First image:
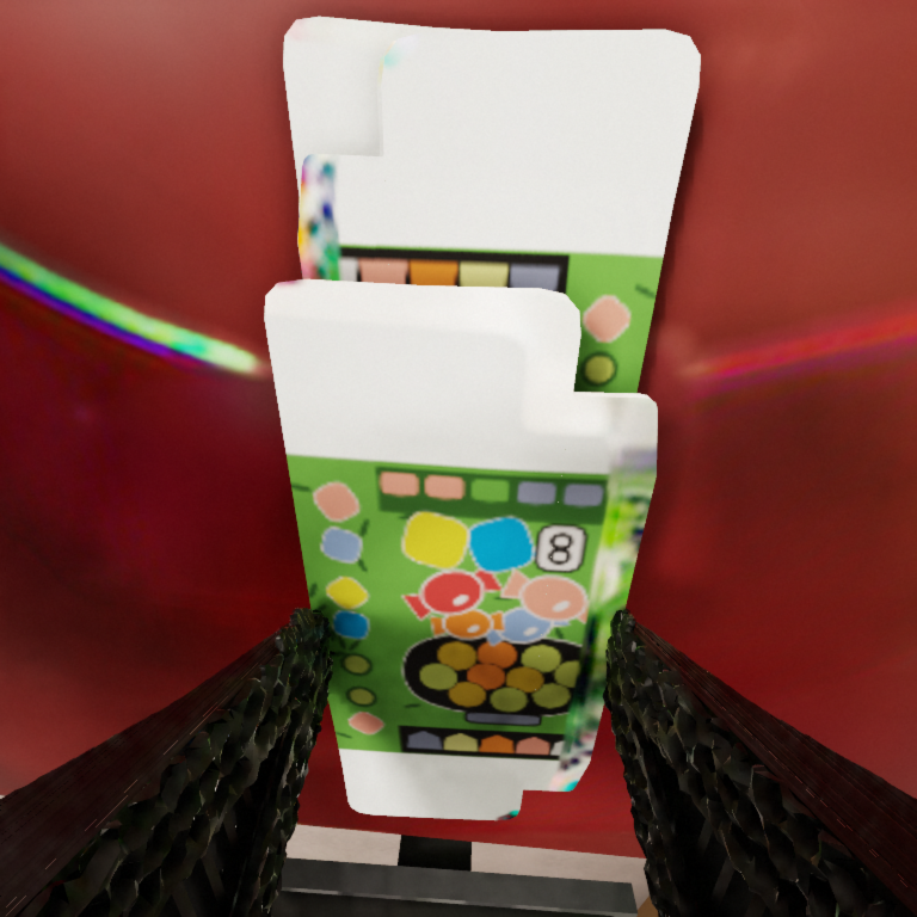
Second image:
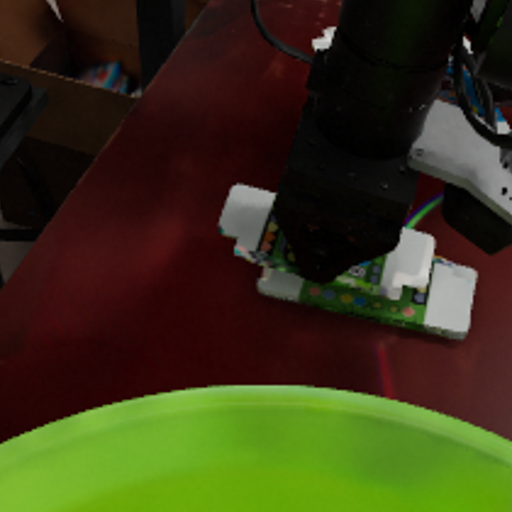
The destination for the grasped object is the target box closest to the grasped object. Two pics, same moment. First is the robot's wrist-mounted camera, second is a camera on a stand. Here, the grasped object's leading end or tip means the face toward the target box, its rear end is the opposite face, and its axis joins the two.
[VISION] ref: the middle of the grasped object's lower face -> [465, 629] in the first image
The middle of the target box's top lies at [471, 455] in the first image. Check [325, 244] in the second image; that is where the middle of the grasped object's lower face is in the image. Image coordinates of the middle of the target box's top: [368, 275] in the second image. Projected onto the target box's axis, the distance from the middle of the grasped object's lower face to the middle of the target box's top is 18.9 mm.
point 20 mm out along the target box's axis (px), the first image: [469, 515]
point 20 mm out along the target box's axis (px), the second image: [373, 253]
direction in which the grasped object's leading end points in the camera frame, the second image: [-0.17, 0.62, 0.76]
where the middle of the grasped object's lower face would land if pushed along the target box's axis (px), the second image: [322, 264]
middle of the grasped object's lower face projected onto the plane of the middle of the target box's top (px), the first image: [467, 563]
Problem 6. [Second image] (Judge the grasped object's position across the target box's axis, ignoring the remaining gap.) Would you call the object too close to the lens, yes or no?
No
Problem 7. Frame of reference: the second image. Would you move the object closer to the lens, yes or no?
Yes
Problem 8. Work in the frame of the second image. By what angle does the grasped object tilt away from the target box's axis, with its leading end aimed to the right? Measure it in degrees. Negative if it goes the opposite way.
-4
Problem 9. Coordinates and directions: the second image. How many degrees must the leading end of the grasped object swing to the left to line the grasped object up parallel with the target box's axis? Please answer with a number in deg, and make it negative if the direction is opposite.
-4
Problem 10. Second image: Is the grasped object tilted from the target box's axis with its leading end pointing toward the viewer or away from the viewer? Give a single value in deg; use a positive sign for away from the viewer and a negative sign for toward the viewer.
1
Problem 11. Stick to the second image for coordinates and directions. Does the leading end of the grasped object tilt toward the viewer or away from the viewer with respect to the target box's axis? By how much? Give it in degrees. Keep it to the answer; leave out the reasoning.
away, 1°
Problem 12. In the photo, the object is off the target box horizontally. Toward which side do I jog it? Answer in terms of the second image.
The right side
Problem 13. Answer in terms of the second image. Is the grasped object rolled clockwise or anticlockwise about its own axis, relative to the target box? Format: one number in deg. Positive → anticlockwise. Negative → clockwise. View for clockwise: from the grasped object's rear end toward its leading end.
1
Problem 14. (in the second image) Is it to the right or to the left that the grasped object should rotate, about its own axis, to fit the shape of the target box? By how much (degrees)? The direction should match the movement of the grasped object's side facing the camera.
left, 1°
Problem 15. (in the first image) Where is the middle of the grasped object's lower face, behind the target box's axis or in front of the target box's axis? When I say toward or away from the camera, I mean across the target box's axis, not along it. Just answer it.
behind
